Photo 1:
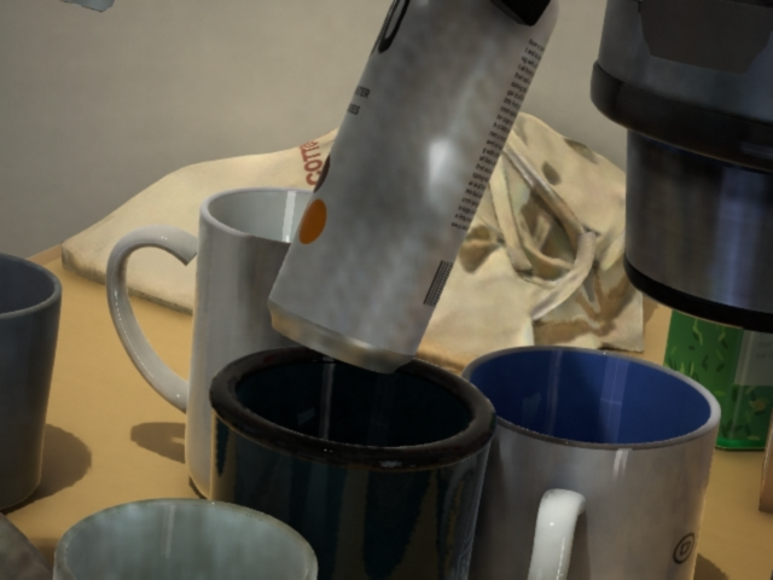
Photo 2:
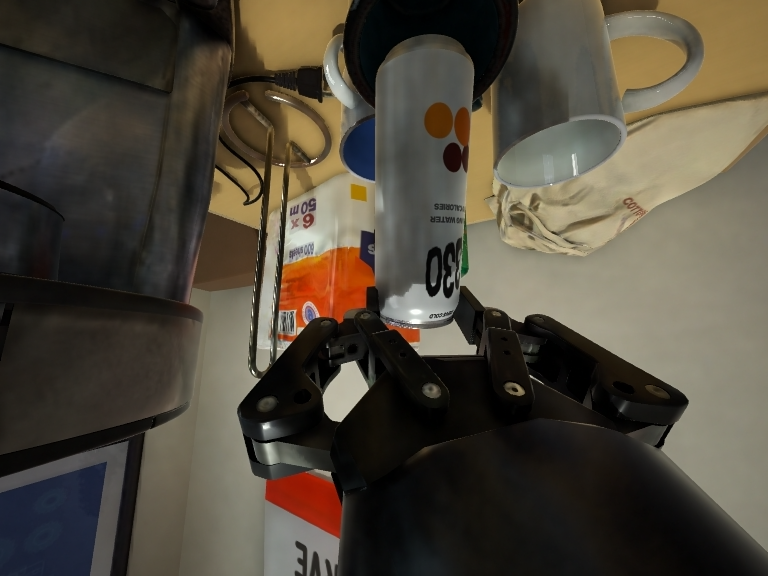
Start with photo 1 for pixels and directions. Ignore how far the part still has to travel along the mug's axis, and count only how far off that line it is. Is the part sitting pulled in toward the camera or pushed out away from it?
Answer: Pulled in toward the camera, 12.1 mm.
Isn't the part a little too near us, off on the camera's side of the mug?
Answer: Yes
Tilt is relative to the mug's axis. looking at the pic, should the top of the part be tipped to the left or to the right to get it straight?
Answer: left
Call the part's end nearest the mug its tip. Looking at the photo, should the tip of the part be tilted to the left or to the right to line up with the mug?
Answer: To the right.
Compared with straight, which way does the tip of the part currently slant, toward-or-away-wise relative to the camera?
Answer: Toward the camera
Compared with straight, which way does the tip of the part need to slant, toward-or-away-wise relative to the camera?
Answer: Away from the camera
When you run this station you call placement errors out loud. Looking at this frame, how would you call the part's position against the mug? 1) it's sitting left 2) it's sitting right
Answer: 1
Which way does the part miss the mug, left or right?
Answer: left
